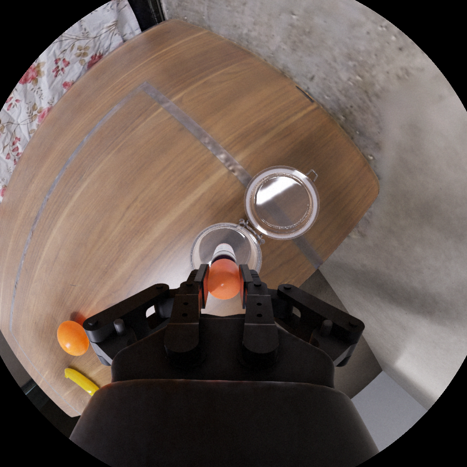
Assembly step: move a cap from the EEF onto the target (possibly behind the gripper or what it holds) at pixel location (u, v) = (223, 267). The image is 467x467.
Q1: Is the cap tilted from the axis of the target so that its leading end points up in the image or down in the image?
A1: up
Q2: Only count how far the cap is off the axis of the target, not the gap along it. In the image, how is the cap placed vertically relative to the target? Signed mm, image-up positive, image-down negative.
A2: -3.9 mm
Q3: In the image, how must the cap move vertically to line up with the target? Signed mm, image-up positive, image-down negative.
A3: +3.9 mm
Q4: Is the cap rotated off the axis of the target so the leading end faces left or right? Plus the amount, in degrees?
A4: right, 0.7°
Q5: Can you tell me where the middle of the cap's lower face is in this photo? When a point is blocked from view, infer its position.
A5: (224, 272)
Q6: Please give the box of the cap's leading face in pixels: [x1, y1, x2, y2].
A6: [209, 258, 239, 285]
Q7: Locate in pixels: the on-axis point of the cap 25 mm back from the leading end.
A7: (223, 286)
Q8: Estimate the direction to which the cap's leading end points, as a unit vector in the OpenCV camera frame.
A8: [-0.04, -0.26, 0.97]
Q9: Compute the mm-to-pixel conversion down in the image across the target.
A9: 1.0
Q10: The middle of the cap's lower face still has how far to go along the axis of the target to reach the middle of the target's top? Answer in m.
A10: Unclear when looking along the axis: roughly 0.0000 to 0.0080 m. A look from the side would help.
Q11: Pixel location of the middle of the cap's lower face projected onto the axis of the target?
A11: (223, 268)
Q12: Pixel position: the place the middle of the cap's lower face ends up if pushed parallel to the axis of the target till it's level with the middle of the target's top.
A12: (224, 271)
